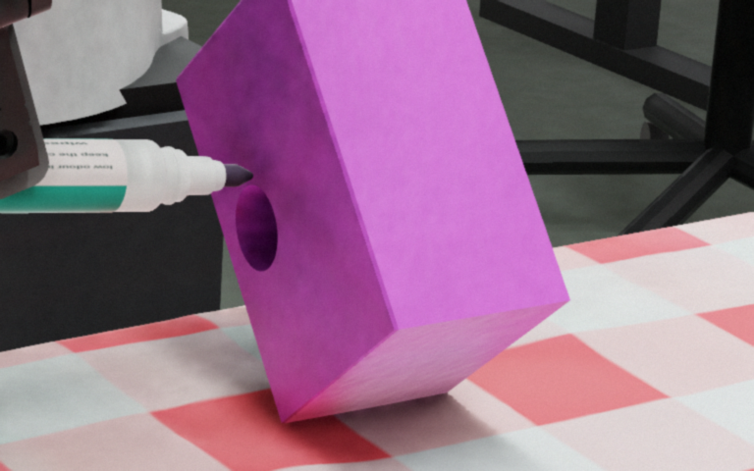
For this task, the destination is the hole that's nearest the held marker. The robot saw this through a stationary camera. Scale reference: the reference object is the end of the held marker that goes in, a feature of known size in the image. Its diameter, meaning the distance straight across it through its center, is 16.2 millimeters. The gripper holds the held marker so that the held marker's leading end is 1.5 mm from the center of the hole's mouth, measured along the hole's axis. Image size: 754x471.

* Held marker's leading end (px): [252, 175]
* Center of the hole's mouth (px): [256, 228]
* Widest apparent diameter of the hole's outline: 87 px
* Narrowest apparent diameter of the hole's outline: 40 px
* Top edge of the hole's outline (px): [250, 184]
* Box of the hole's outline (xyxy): [235, 185, 277, 271]
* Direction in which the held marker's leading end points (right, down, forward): [0.84, -0.01, 0.53]
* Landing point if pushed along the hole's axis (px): [257, 174]
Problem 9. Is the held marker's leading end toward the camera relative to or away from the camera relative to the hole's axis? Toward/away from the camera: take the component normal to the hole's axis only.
Toward
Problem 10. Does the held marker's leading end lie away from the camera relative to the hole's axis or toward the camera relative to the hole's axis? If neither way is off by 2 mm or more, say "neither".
Toward
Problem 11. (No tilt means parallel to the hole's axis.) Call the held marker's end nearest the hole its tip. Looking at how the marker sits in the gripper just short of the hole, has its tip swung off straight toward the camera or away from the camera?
Its tip has swung 2° away from the camera.
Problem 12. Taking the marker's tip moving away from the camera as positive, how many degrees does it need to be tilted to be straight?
-2°
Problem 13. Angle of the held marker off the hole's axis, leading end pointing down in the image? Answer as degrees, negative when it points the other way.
+6
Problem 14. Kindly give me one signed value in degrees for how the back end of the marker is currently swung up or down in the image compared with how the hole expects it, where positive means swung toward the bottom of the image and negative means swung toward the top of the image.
-6°
